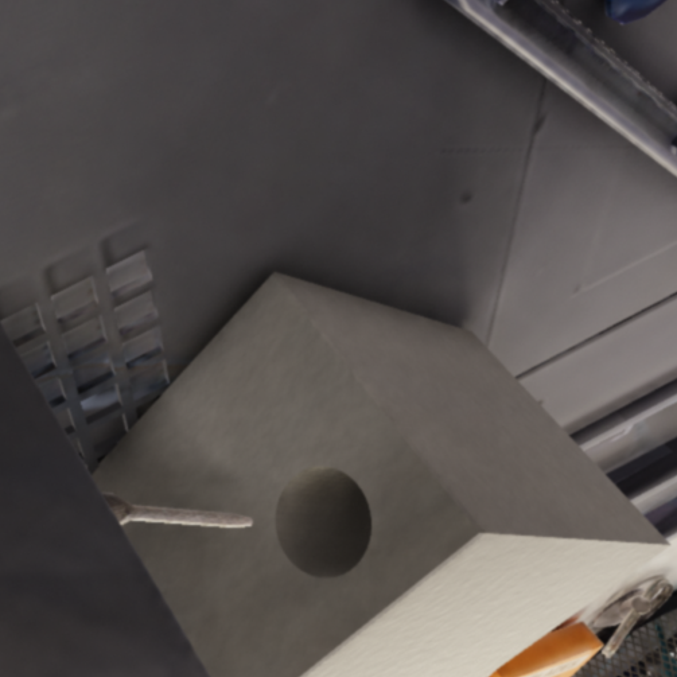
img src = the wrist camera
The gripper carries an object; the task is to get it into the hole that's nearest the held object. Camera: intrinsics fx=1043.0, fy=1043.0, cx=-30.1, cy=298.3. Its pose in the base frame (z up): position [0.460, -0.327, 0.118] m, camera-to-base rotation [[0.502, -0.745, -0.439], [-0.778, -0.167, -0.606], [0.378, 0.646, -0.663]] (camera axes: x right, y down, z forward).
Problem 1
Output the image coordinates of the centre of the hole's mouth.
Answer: (321, 521)

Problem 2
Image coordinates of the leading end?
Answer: (251, 521)

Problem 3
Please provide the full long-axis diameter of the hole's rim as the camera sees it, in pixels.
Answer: 112

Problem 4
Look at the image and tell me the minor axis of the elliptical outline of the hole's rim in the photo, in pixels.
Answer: 95

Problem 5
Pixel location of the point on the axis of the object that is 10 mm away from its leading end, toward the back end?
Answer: (187, 516)

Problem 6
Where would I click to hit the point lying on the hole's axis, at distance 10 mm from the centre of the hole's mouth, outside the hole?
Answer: (275, 518)

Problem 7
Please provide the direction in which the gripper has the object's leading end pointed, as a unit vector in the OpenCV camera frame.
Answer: [0.84, 0.17, 0.51]

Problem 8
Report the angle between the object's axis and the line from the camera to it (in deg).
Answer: 43

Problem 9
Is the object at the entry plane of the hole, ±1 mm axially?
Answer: No

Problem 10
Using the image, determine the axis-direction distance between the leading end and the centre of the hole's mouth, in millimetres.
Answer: 21.4

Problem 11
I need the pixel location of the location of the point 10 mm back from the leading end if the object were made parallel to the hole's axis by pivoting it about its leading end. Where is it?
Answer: (195, 518)

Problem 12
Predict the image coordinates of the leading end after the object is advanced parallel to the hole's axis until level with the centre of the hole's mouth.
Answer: (354, 528)

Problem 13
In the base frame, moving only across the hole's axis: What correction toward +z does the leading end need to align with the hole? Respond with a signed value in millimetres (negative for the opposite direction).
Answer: -3.6

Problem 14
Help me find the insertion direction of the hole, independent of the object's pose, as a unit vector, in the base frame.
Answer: [0.00, -1.00, 0.00]

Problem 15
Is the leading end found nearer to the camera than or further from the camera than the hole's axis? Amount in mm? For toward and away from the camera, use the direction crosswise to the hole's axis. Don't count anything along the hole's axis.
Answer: 4.7 mm nearer

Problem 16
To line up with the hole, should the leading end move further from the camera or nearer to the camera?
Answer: Further

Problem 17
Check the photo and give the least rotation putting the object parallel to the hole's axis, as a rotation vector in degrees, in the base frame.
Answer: [5, 0, -4]

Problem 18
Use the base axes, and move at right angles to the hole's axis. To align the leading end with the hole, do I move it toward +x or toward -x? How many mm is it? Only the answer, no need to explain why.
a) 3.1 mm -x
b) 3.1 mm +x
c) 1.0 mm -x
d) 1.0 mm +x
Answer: a

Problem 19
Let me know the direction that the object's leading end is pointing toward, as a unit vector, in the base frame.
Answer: [0.08, -0.99, 0.09]

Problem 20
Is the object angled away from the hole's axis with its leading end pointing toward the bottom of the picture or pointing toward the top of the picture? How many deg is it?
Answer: 1 deg down

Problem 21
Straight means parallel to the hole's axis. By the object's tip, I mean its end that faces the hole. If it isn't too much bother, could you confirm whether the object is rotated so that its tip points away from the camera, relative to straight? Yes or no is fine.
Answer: No

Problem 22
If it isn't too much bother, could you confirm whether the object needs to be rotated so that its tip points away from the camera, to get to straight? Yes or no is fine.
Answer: Yes
